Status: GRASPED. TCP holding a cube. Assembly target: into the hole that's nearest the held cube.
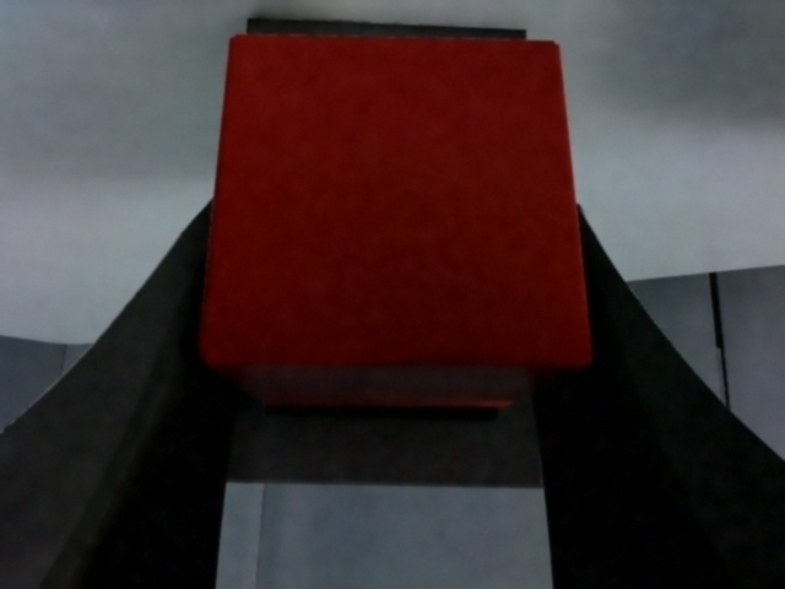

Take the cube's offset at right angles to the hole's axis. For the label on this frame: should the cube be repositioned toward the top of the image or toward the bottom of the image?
Bottom
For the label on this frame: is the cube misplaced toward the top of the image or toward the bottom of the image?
Top
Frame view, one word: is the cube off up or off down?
up
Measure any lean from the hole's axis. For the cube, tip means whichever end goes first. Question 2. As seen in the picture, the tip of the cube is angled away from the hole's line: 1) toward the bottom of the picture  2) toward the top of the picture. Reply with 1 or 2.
1
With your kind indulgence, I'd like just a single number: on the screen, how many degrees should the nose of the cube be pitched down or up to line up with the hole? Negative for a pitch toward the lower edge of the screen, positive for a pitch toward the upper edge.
+4°
